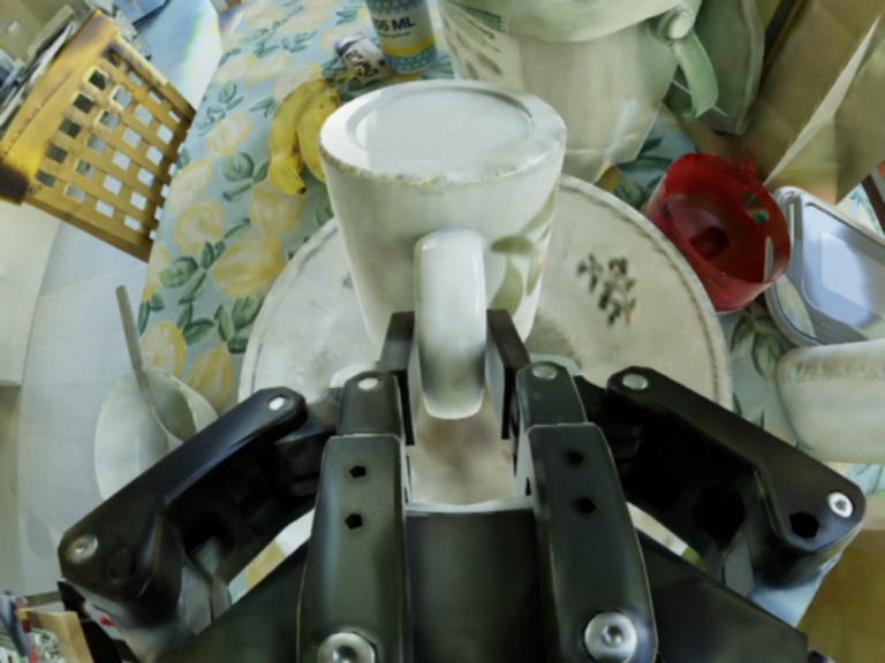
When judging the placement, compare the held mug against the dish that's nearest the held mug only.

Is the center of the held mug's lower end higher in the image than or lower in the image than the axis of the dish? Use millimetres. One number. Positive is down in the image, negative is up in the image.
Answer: -32.0
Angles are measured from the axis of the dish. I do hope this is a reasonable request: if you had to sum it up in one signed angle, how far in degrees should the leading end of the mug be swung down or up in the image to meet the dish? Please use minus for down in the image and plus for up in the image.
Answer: +20°
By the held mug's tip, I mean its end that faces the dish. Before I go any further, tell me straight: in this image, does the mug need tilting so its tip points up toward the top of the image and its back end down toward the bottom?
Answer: Yes
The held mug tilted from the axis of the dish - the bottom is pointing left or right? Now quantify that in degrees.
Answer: 6° left
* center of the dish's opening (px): (481, 387)
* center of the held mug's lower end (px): (448, 305)
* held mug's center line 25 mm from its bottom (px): (447, 268)
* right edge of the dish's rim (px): (727, 372)
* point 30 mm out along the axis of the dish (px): (478, 378)
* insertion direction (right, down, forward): [0.14, 0.29, 0.95]
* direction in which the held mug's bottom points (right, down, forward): [0.04, 0.60, 0.80]
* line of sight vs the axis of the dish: 10°
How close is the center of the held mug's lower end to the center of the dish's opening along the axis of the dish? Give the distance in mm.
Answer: Unclear from nearly end-on: probably 35 to 61 mm. A side view would help.
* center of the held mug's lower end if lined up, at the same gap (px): (474, 368)
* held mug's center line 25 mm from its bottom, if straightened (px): (441, 285)
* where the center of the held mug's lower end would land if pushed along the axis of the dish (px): (460, 336)
